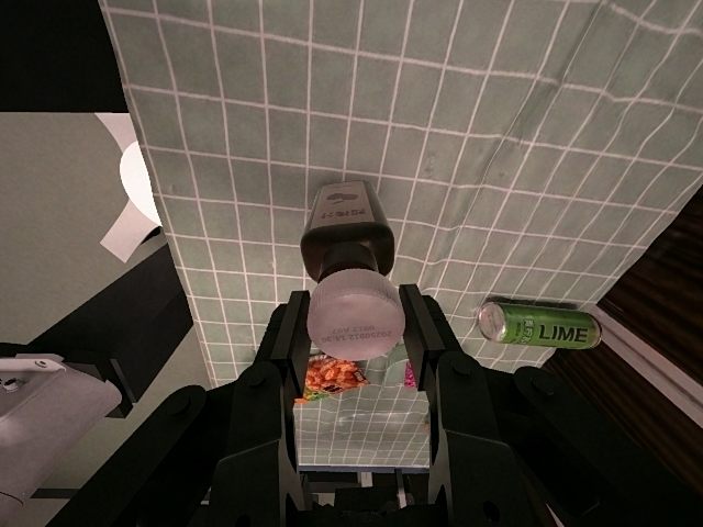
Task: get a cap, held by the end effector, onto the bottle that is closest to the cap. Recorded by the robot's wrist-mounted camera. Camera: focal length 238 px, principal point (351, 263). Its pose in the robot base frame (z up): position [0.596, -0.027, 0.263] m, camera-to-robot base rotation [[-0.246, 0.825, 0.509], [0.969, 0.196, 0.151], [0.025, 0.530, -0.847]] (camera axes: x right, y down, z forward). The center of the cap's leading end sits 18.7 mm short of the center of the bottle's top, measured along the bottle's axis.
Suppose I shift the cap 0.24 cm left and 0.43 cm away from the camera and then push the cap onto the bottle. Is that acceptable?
Yes. It's already straight, so go ahead.

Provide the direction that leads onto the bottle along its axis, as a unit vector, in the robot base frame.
[0.00, 0.00, -1.00]

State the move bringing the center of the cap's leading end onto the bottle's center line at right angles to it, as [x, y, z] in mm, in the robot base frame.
[4.8, -1.2, 0.0]

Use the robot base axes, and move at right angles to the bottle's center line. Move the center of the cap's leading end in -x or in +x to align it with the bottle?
+x

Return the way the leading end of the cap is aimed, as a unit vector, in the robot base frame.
[0.00, 0.00, -1.00]

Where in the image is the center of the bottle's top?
(349, 287)

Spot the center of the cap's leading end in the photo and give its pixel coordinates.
(355, 305)

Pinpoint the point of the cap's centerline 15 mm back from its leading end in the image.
(356, 330)

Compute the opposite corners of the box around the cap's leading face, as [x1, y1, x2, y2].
[310, 267, 399, 335]

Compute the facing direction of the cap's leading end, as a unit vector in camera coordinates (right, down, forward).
[-0.02, -0.53, 0.85]

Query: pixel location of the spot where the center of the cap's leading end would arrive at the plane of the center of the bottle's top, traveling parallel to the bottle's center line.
(353, 281)
